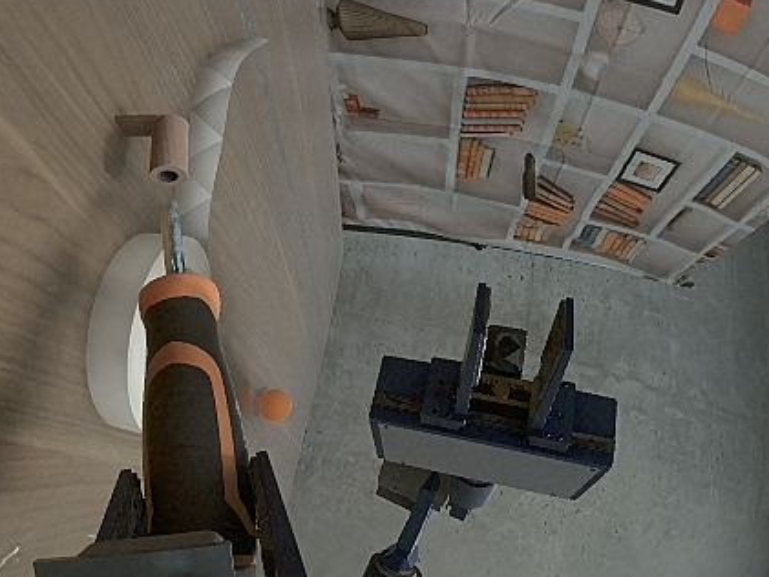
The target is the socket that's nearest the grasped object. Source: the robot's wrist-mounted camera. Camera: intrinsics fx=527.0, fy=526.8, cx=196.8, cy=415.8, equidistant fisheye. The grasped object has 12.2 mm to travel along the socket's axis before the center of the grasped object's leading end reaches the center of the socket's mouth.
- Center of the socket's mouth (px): [168, 176]
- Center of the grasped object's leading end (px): [168, 206]
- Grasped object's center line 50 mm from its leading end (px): [178, 296]
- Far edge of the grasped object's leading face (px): [168, 212]
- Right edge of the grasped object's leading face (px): [177, 205]
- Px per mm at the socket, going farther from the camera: 1.2
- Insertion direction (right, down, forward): [0.01, -0.99, 0.16]
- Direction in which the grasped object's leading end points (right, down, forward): [-0.11, -0.93, 0.35]
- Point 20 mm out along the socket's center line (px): [166, 213]
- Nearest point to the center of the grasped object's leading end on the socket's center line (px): [167, 198]
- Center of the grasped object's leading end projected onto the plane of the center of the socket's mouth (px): [169, 184]
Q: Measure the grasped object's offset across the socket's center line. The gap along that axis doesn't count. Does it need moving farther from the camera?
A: No.
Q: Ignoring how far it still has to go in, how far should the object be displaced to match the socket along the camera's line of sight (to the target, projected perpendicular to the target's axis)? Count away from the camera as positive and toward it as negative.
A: -6.5 mm
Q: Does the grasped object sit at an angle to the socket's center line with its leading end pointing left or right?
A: Left
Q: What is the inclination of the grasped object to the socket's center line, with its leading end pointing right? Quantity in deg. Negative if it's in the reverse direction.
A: -6
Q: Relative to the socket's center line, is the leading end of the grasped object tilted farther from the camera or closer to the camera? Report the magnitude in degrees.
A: Farther, 12°
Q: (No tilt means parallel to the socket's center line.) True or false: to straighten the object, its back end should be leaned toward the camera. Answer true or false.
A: false
